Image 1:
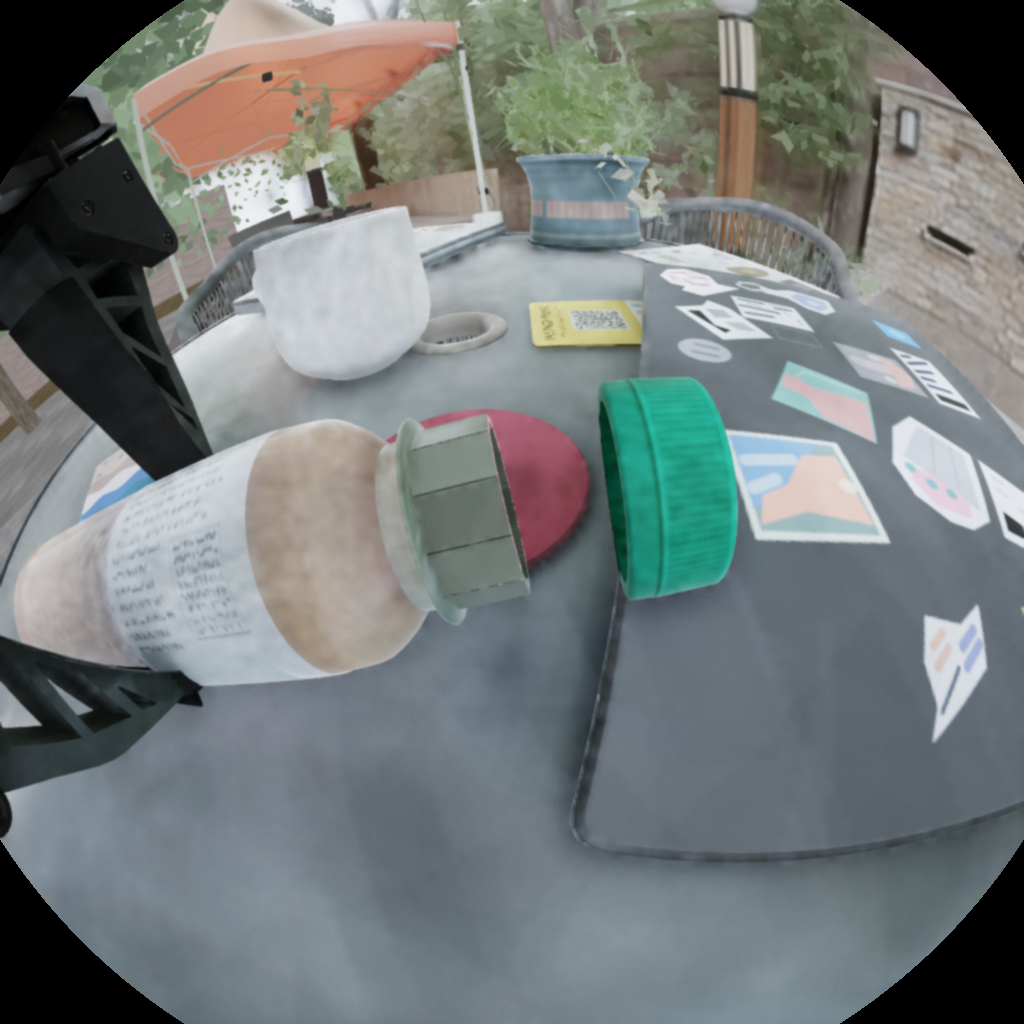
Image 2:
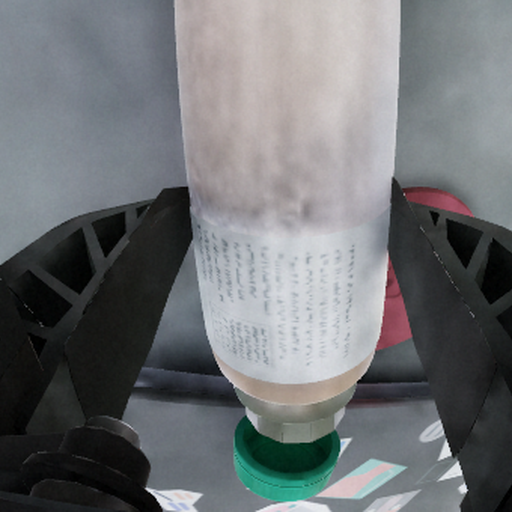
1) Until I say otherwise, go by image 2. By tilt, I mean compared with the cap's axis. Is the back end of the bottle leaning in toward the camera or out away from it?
toward
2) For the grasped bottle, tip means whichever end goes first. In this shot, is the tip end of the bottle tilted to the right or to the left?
It's tilted to the right.
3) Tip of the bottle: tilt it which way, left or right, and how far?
7.9° to the left
